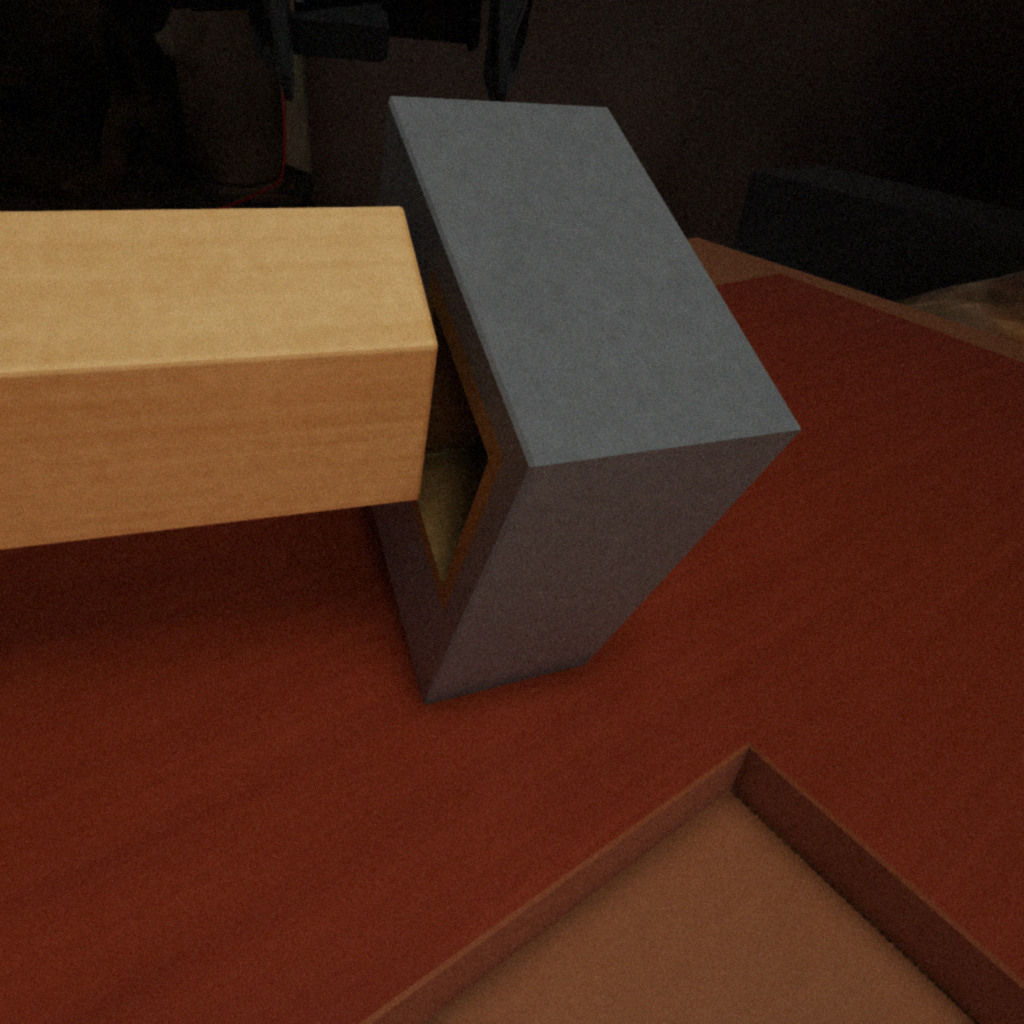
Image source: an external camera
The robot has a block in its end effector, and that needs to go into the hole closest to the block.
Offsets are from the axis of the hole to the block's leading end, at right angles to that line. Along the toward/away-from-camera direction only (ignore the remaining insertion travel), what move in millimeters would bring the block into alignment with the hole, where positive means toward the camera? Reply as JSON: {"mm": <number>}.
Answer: {"mm": -9}

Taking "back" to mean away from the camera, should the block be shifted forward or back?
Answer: back

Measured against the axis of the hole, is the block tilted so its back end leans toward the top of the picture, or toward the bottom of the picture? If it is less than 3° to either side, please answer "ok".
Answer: ok

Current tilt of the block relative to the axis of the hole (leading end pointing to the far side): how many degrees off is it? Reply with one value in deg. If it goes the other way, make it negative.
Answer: -5.6

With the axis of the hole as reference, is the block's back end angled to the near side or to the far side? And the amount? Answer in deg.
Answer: 5.6° to the far side

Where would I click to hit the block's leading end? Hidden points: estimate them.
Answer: [412, 365]

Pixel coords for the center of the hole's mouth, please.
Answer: [438, 457]

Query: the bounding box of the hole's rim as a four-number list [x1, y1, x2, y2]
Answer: [404, 305, 488, 586]

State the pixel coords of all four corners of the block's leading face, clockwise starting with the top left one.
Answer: [403, 204], [439, 345], [420, 501], [394, 379]

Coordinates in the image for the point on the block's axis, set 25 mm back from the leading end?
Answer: [244, 377]

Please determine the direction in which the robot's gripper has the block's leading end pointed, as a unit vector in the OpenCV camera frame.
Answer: [0.96, -0.12, 0.27]

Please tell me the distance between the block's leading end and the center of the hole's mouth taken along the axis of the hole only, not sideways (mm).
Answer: 5

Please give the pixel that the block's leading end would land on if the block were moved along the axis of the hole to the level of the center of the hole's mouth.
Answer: [442, 363]
